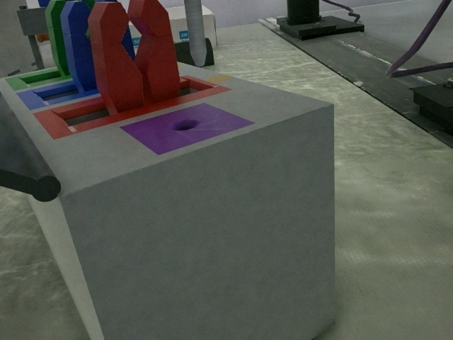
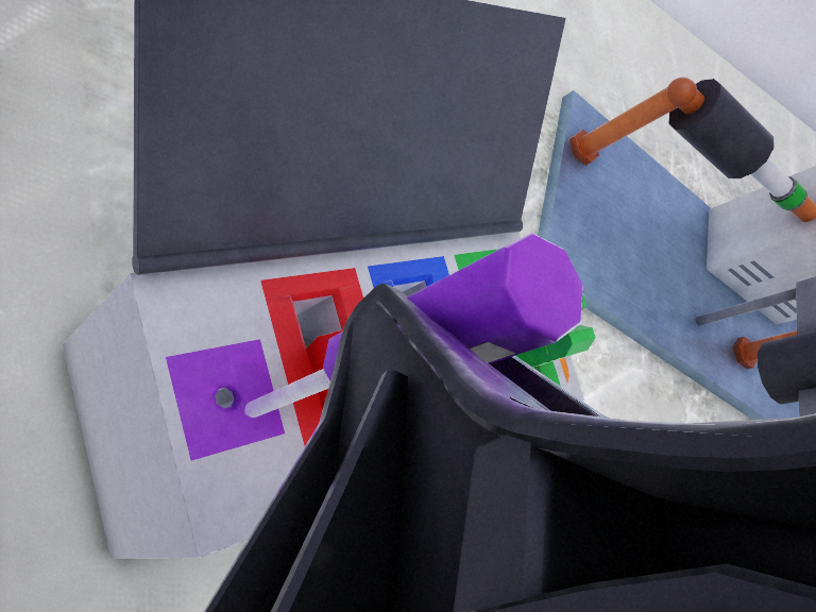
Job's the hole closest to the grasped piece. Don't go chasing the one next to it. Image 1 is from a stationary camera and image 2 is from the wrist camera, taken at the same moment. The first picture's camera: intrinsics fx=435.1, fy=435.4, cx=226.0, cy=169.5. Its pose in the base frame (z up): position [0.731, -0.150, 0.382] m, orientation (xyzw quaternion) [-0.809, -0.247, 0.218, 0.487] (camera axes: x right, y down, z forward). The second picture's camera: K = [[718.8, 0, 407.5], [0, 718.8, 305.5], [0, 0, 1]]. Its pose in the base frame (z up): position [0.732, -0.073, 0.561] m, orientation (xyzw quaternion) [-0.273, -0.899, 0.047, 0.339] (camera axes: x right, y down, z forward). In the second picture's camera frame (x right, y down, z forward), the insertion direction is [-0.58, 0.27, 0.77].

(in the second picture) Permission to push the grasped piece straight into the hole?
No. Swing the grasped piece's tail end 3.4 degrees to the far side, pivoting on its leading end. Shift the grasped piece 0.69 cm toward the top of the picture and 0.37 cm to the far side. Then push it straight in.
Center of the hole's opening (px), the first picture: [184, 125]
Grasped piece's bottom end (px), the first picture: [200, 65]
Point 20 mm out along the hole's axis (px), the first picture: [174, 64]
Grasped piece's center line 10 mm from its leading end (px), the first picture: [196, 33]
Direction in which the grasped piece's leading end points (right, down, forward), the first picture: [0.09, 0.87, 0.48]
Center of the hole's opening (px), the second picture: [227, 396]
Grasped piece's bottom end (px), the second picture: [248, 411]
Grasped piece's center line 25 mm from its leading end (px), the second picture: [280, 397]
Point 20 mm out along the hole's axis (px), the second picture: [252, 385]
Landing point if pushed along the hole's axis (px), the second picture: [225, 420]
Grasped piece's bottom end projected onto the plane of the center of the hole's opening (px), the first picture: [207, 121]
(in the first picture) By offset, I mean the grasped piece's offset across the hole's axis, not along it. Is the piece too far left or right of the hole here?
right
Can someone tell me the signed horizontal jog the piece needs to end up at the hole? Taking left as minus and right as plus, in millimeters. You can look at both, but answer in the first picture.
-7.8 mm
